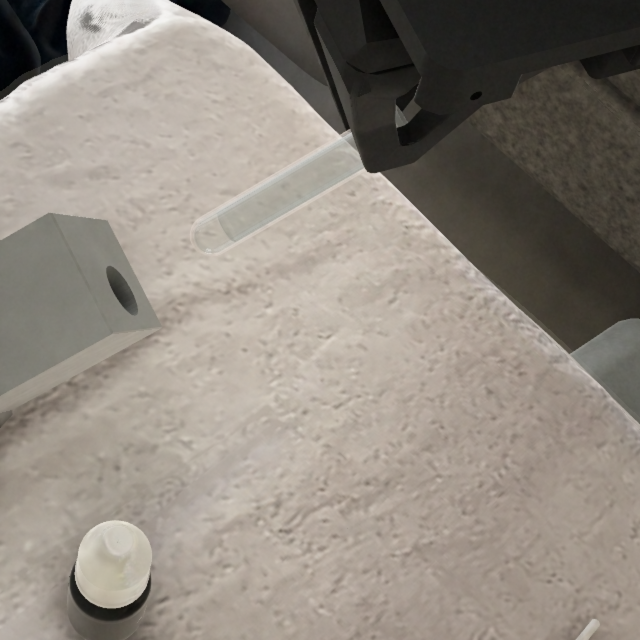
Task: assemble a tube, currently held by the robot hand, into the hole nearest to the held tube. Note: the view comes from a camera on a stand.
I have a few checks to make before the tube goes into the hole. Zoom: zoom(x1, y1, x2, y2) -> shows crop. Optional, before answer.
zoom(30, 130, 350, 450)
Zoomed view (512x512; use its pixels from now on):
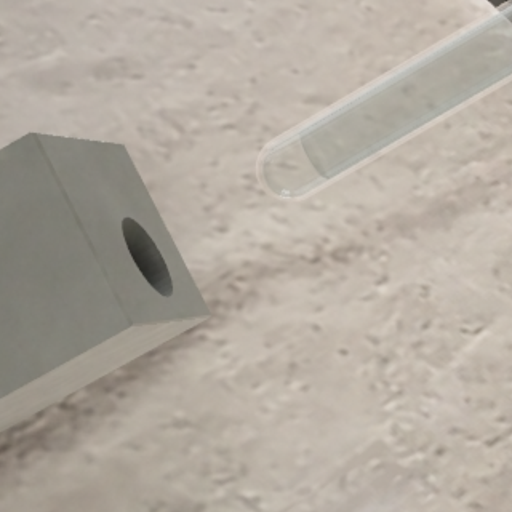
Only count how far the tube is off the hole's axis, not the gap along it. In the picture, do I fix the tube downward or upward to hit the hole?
Fix it downward in the picture.
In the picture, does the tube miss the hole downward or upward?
It misses upward in the picture.
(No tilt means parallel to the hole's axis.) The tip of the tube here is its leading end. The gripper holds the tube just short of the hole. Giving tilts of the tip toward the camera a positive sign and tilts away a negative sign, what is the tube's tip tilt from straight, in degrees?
-3°
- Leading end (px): (261, 185)
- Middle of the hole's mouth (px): (147, 257)
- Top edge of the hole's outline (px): (124, 217)
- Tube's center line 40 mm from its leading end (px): (460, 69)
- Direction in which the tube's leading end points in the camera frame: [-0.85, 0.47, 0.23]
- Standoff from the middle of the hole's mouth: 24.5 mm
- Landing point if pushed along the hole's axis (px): (141, 252)
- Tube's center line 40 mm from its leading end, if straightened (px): (464, 72)
